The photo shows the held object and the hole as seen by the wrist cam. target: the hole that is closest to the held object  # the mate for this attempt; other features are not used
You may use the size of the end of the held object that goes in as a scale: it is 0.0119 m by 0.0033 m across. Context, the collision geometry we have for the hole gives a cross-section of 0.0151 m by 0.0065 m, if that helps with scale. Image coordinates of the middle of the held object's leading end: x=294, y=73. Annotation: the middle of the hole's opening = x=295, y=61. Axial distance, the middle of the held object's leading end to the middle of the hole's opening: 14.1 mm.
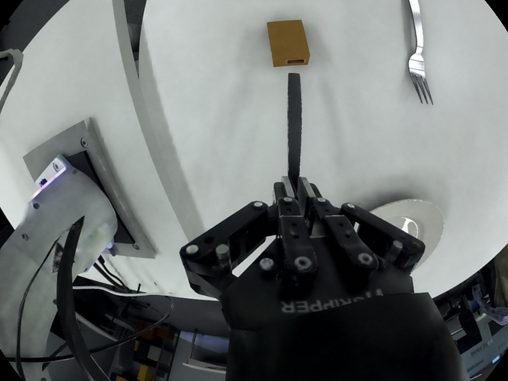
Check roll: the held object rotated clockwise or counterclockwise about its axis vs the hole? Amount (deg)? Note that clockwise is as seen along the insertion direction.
Hard to tell from this view: somewhere between 35 degrees clockwise and 1 degree clockwise. I'd look again from closer, or from another side.

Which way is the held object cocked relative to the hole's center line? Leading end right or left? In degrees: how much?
7 degrees right

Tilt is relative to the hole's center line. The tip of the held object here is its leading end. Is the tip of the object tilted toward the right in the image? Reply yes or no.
yes

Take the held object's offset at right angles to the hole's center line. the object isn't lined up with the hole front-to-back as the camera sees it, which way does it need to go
back, away from the camera

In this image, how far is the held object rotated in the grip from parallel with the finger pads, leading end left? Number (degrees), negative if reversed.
0

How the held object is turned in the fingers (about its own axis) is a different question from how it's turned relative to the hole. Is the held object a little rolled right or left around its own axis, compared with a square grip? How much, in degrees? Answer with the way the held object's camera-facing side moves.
Can't tell exactly from this view: somewhere between 9 degrees left and 26 degrees right. I'd look again from closer, or from another side.

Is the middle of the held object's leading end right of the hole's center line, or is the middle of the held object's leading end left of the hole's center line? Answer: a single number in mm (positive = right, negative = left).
-3.4

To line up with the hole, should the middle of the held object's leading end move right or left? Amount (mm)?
3.4 mm right

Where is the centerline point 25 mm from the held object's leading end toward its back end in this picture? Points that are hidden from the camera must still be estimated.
x=294, y=100

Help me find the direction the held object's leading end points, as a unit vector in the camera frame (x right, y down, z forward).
[0.02, -0.99, -0.11]

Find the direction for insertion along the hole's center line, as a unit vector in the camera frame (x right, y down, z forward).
[-0.09, -0.99, -0.10]

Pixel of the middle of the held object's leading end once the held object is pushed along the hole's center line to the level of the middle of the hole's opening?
x=291, y=60

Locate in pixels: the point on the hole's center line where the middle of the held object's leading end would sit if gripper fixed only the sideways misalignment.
x=298, y=74
